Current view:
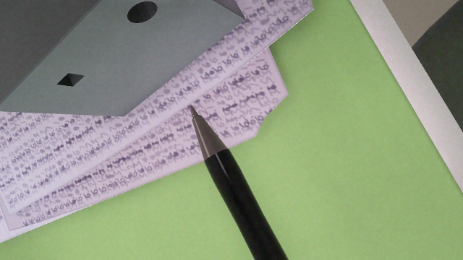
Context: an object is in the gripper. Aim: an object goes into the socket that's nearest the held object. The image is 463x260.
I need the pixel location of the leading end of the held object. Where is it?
(190, 105)
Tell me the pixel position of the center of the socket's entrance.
(142, 12)
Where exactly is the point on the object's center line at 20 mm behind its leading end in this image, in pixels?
(223, 168)
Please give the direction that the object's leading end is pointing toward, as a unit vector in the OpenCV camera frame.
[-0.47, -0.86, 0.19]
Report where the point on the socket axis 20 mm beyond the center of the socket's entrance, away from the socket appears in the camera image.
(170, 68)
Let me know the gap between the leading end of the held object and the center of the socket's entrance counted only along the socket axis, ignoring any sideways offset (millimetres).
32.0 mm
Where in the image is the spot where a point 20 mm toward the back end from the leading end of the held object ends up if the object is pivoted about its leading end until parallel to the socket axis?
(221, 168)
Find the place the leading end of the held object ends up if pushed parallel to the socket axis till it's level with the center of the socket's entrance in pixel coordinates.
(145, 16)
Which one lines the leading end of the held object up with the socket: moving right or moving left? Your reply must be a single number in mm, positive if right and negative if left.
-0.2
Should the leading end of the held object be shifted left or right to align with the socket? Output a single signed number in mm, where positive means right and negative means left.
-0.2
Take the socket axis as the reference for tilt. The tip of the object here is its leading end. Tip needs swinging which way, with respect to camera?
Away from the camera.
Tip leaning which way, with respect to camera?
Toward the camera.
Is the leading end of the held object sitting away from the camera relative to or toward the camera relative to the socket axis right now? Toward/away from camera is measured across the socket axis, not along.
away
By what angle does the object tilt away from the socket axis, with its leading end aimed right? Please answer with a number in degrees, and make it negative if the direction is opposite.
-1
